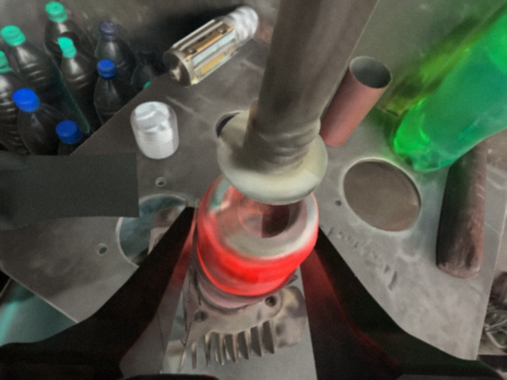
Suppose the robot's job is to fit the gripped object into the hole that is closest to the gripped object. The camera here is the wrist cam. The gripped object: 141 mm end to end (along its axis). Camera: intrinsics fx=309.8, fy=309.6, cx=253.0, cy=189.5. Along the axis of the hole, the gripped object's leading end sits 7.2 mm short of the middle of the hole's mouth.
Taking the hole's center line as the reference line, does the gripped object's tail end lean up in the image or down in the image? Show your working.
Leading end at (232, 273)
50 mm back along its center line: (238, 260)
If it were straight, that would be at (241, 255)
The difference has a component of 5.9 px down in the image
At about 1.77 px/mm, that's 5.9 / 1.77 = 3.3 mm
Its tail end leans asin(3.3 / 50) = 4° that way, so its leading end points up in the image
Answer: down
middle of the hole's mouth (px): (231, 275)
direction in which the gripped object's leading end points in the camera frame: [-0.13, 0.38, 0.92]
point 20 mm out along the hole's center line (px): (234, 269)
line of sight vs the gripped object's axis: 8 degrees
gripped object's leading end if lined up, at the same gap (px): (232, 273)
